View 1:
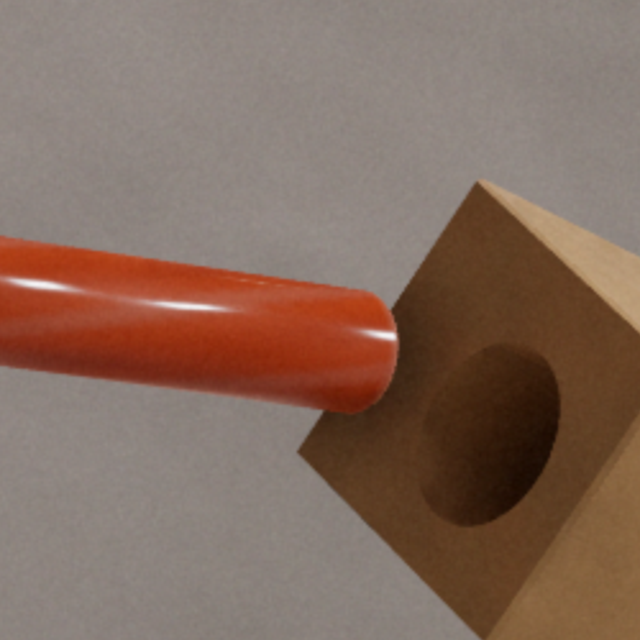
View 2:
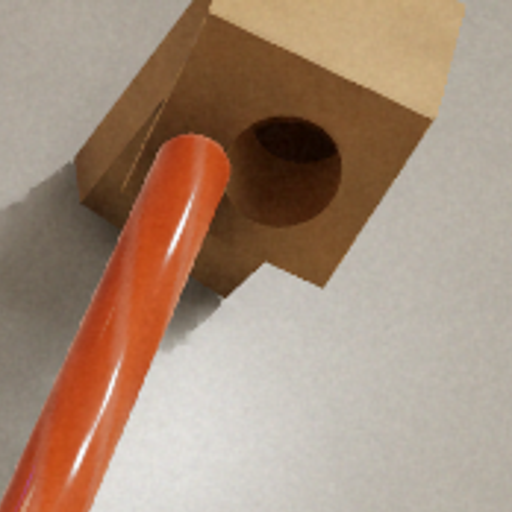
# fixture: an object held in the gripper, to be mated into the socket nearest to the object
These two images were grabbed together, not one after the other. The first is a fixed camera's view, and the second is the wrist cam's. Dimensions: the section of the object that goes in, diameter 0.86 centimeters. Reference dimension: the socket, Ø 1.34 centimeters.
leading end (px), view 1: (361, 352)
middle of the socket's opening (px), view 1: (487, 434)
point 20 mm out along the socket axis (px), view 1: (286, 340)
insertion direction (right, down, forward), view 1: [0.68, 0.27, 0.68]
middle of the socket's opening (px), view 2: (281, 173)
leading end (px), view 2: (193, 164)
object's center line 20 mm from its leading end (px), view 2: (141, 285)
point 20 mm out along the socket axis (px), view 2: (248, 258)
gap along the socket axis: 5 mm
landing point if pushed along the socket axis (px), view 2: (203, 143)
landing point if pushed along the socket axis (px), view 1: (414, 377)
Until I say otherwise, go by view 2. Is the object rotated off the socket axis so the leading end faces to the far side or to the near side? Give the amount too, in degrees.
near side, 13 degrees
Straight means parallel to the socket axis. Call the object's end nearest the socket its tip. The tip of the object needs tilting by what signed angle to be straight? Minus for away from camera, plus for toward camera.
-13°
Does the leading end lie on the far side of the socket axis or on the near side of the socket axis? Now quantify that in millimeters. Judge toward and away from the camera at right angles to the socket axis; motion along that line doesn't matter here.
0 mm
